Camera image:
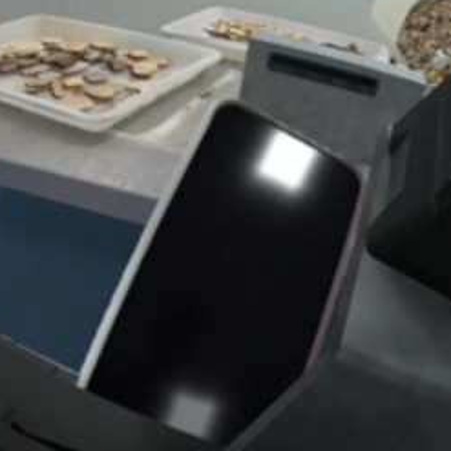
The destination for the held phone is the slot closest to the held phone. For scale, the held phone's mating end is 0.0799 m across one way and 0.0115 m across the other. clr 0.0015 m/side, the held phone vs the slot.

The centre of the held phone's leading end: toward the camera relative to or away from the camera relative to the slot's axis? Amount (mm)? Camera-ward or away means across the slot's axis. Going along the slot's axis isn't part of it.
Toward, 8.6 mm
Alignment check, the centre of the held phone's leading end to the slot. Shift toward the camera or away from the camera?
Away
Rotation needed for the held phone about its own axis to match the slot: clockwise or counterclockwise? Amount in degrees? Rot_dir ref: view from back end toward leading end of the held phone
Counterclockwise, 20°
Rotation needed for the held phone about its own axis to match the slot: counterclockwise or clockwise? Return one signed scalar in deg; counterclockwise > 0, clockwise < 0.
20
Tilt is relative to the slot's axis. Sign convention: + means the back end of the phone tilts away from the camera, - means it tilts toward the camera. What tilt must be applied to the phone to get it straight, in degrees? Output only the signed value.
-29
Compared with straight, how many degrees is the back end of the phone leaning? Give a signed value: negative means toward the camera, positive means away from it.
+29°
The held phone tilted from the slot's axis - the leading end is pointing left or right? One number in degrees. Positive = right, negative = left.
4
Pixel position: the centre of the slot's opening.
[323, 74]
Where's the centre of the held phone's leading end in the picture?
[294, 137]
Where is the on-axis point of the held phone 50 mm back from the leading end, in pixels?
[256, 233]
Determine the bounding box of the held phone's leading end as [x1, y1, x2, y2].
[224, 94, 363, 176]
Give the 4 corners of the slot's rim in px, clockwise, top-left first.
[269, 51], [381, 80], [375, 98], [265, 69]
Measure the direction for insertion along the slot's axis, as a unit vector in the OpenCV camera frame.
[0.17, -0.56, 0.81]
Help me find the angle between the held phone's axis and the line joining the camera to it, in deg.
55°
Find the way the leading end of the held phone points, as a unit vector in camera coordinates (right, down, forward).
[0.33, -0.85, 0.41]
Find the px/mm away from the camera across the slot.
1.3
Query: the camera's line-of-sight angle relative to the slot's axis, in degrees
17°
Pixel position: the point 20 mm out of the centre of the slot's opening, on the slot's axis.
[321, 82]
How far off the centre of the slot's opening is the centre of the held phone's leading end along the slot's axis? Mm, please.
Can't tell exactly at this size: roughly 122 to 156 mm. A closer look would help.
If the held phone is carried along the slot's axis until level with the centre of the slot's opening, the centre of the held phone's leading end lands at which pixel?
[318, 61]
